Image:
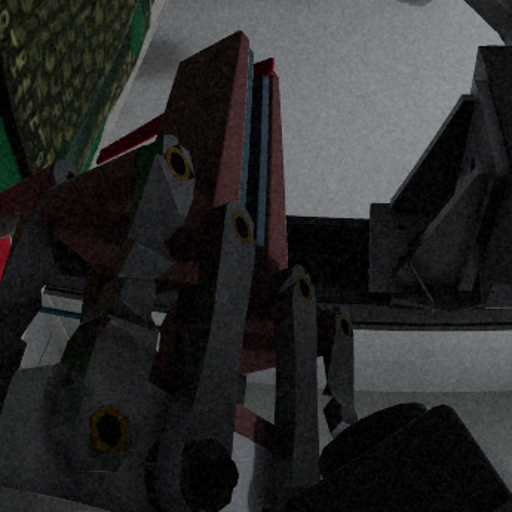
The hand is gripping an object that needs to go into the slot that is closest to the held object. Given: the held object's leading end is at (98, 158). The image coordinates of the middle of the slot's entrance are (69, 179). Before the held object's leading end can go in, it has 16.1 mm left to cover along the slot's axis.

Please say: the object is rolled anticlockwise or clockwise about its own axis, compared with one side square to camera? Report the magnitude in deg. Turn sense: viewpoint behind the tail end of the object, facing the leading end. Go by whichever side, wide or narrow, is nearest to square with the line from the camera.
Hard to tell from this view: somewhere between 21 degrees anticlockwise and 49 degrees anticlockwise. A closer look or another angle would help.
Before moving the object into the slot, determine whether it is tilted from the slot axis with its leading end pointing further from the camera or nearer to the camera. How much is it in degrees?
0 degrees
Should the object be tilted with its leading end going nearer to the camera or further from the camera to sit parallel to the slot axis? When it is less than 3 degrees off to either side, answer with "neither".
neither
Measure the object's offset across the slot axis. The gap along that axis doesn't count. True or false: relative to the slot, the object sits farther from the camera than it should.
False
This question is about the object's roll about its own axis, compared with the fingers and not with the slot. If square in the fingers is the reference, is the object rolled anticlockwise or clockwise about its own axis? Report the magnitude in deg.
Unclear from this view: probably between 8 degrees clockwise and 19 degrees anticlockwise. A closer look or another angle would help.
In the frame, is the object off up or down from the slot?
up
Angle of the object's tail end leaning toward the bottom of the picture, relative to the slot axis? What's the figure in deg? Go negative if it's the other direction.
0
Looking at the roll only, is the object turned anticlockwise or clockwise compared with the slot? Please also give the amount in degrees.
Unclear from this view: somewhere between 10 degrees clockwise and 18 degrees anticlockwise. I'd look again from closer, or from another side.
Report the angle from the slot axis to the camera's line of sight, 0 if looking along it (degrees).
55 degrees
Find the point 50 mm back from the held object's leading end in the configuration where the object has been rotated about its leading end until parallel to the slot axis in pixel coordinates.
(235, 81)
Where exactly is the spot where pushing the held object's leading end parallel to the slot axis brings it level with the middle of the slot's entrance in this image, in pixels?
(60, 178)
